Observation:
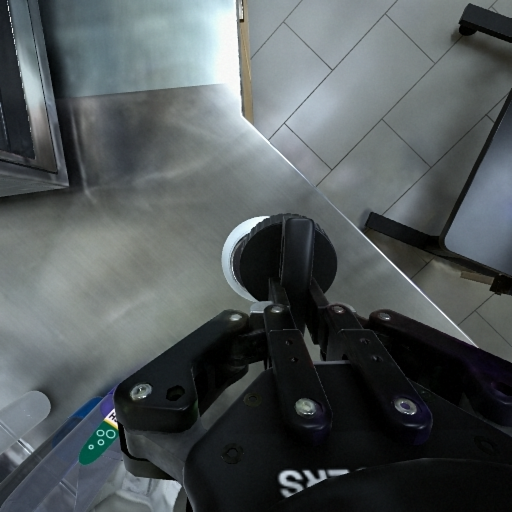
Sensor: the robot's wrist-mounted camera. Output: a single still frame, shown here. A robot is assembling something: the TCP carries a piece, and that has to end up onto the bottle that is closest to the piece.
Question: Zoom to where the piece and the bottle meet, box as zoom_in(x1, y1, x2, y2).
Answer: zoom_in(130, 130, 350, 350)
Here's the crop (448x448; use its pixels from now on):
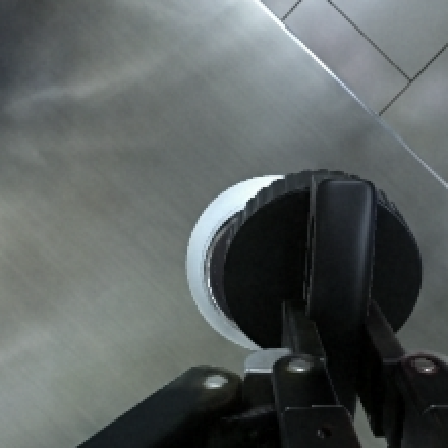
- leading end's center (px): (317, 258)
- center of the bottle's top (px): (270, 274)
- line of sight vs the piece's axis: 24°
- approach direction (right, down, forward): [0.07, -0.09, 0.99]
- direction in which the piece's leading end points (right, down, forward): [0.02, -0.40, 0.91]

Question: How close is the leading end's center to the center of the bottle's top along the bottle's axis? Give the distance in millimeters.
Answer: Can't tell exactly when looking along the axis: probably 17 to 44 mm. A look from the side would help.
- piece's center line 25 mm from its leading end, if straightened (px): (319, 265)
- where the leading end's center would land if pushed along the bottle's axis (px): (314, 249)

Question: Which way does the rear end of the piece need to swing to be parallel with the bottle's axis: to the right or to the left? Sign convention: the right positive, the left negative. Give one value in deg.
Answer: -3

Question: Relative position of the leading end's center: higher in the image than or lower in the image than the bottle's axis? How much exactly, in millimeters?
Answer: 11.3 mm higher

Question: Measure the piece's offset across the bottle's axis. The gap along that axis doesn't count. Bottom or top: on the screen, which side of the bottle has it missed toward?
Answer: top

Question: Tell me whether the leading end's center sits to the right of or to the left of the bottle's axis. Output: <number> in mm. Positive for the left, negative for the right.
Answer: -19.6

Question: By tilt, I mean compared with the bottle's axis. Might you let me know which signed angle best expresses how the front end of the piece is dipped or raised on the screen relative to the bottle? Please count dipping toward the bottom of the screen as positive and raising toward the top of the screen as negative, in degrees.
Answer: -18°

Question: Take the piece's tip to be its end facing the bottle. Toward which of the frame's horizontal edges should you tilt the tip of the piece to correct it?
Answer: Toward the bottom edge
